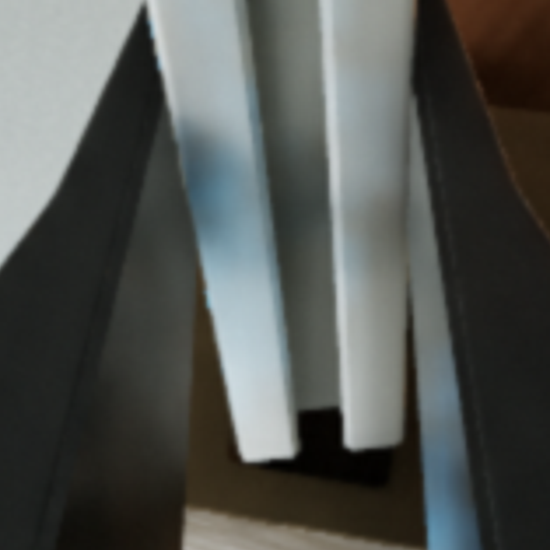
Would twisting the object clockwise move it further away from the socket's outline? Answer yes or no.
No
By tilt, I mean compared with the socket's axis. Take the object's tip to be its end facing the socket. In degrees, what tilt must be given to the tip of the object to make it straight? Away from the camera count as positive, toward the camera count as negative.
+5.2°
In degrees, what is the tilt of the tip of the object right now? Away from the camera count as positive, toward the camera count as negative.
-5.2°
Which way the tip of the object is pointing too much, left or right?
It points too much to the left.
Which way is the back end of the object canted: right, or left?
It's canted right.
